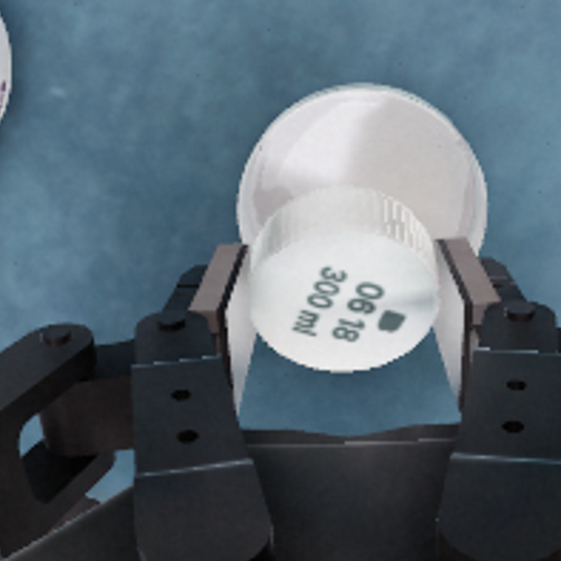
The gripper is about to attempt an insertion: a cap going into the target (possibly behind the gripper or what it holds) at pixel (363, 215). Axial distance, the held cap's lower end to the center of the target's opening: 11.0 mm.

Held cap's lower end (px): [342, 257]
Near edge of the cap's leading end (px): [340, 184]
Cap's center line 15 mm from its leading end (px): [344, 301]
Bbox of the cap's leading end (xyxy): [256, 185, 428, 320]
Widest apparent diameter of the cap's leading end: 172 px
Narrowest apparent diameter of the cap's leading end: 135 px
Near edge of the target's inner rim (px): [359, 93]
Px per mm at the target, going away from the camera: 4.0
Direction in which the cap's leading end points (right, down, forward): [-0.02, -0.49, 0.87]
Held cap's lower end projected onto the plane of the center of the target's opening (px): [342, 240]
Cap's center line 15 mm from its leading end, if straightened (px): [342, 284]
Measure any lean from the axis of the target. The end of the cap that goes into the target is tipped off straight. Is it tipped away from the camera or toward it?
toward
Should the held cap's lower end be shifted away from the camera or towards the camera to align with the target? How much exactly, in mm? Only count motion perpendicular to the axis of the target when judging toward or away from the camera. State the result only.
Towards, 6 mm
